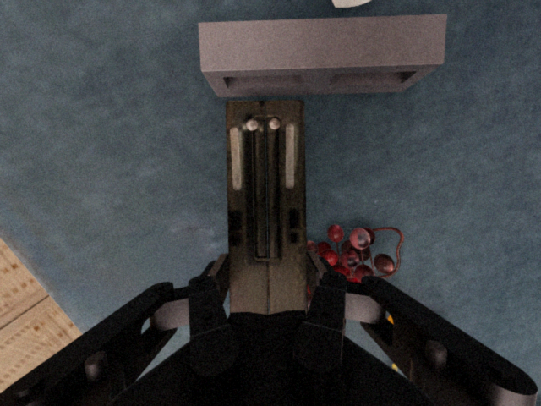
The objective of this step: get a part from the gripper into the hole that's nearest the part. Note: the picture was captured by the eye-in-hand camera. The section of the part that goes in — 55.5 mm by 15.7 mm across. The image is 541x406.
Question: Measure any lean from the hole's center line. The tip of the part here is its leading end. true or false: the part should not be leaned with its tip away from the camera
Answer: true

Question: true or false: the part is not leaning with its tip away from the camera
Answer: false

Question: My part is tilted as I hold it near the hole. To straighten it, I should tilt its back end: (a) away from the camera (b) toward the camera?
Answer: a
